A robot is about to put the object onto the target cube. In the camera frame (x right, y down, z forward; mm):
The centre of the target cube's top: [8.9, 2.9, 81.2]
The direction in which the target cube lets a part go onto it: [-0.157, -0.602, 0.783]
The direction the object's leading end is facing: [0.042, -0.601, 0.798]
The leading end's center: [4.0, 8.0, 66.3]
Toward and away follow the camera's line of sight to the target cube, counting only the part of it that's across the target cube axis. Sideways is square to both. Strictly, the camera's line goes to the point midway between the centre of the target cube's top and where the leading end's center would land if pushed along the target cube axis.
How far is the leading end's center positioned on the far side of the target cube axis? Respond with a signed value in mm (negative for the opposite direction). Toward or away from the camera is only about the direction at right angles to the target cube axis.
-6.9
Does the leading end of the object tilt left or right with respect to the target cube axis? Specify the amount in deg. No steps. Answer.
Right, 10.7°
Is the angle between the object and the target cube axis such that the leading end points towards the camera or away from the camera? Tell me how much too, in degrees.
Away, 3.9°
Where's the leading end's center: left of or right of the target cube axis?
Left
